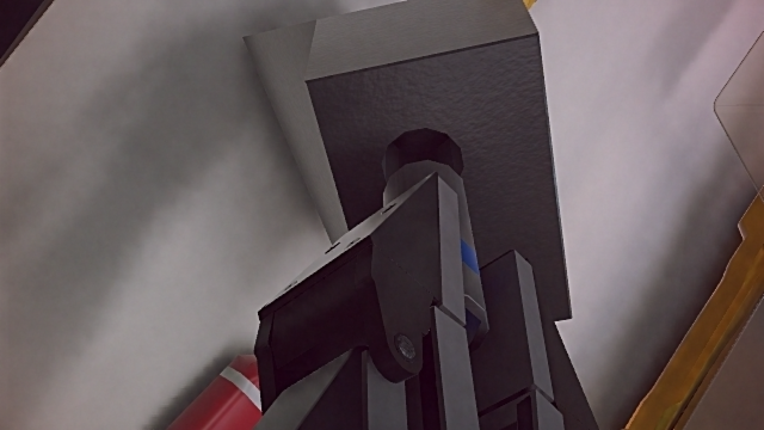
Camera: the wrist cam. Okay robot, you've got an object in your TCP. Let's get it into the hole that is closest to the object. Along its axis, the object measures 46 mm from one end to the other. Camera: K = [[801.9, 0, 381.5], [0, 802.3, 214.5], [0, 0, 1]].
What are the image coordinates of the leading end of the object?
[424, 194]
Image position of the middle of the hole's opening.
[422, 165]
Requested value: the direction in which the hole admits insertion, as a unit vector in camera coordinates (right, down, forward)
[0.00, -0.53, 0.85]
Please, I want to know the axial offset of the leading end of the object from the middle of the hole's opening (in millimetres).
12.9 mm
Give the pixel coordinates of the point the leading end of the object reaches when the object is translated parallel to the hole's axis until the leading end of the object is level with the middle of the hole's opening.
[422, 168]
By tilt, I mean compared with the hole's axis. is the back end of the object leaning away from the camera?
yes
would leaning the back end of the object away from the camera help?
no
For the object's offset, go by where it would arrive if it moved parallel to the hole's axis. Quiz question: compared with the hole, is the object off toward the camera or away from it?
Away from it
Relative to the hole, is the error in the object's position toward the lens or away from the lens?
Away from the lens
